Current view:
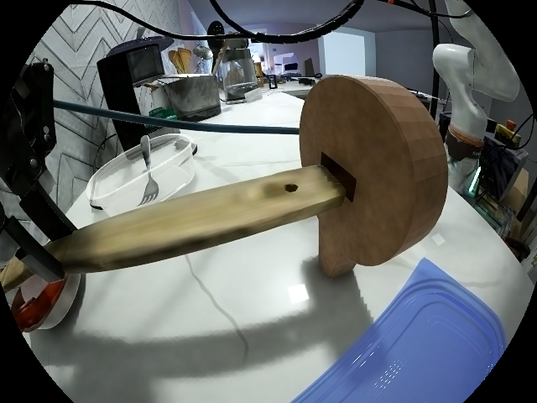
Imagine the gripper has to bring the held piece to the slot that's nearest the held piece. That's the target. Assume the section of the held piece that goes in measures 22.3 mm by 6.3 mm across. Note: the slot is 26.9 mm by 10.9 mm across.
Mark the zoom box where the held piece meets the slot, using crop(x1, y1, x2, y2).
crop(130, 60, 430, 360)
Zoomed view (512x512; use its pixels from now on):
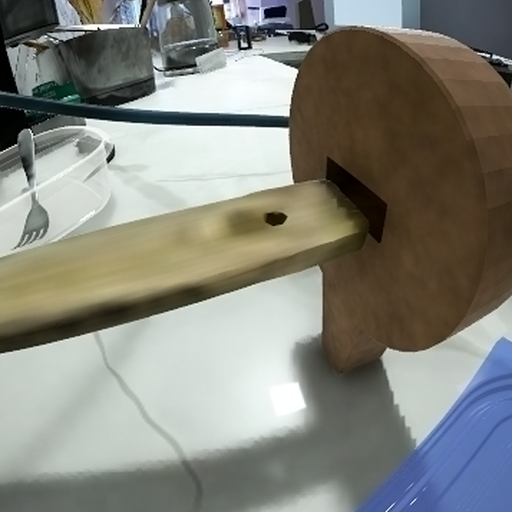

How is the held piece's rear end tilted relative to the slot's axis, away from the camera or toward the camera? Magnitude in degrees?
Away, 1 degree

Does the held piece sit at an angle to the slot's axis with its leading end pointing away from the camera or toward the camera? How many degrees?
Toward, 1 degree

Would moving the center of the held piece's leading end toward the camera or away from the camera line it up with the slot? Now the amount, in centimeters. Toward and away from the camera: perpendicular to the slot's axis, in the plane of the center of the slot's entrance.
Away, 0.10 cm

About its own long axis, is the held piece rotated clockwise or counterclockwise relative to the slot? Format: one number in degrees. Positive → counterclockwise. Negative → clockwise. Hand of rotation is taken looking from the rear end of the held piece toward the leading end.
-5

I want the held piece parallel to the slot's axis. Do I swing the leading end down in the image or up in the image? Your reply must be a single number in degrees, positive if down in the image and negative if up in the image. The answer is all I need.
-1

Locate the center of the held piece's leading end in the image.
(349, 210)

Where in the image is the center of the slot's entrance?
(352, 196)

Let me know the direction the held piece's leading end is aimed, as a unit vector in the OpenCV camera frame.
[0.96, -0.23, 0.13]

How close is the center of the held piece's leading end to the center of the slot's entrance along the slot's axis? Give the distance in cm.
0.21 cm

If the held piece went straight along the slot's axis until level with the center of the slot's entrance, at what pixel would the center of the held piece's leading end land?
(357, 208)

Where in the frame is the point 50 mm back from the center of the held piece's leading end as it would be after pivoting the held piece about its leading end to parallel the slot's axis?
(139, 264)
